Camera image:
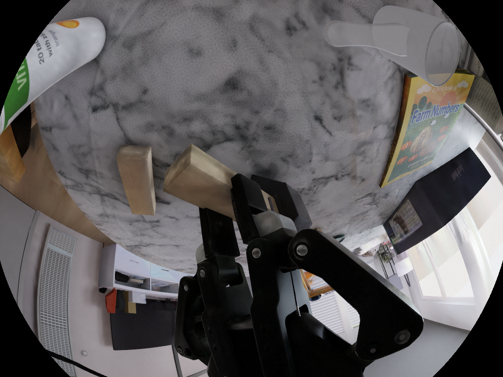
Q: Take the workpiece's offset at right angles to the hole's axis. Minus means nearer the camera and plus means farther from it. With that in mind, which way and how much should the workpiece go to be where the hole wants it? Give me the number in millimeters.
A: +3 mm

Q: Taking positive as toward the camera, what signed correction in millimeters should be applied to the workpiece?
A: -3 mm
